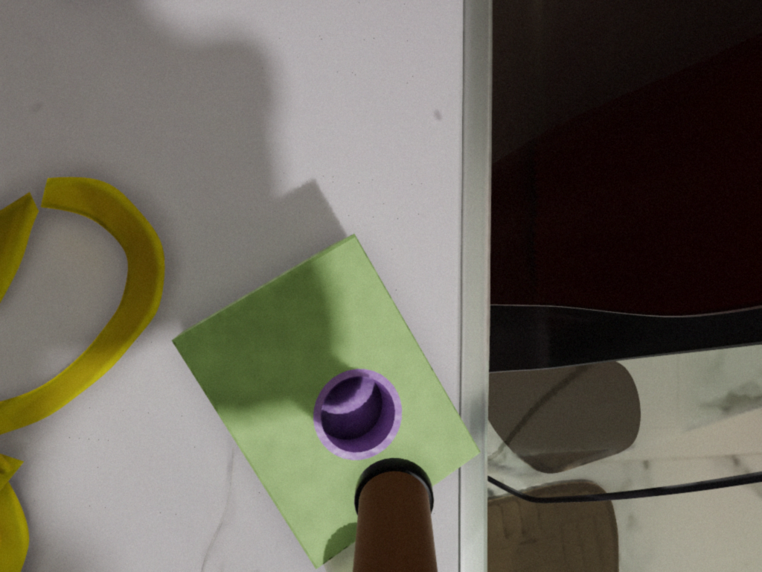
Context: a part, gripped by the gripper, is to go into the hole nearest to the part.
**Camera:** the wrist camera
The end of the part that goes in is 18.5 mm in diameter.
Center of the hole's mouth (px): [358, 414]
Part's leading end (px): [393, 491]
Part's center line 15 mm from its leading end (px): [395, 530]
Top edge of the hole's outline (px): [358, 376]
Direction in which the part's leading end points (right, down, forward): [0.00, -0.23, 0.97]
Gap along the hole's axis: 26.8 mm
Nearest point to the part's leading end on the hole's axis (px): [381, 436]
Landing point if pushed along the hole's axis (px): [368, 461]
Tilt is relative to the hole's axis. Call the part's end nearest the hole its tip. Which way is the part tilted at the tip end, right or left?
Right
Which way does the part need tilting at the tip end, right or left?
Left
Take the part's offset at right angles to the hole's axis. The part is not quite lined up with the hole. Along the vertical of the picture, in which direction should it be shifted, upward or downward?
Upward
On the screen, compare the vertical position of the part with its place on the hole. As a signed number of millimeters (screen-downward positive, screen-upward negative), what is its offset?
+13.4 mm
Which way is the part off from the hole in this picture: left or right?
right
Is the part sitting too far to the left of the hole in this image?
No
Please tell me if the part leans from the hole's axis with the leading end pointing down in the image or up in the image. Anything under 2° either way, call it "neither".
Up
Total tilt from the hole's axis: 19°
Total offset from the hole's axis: 13.7 mm
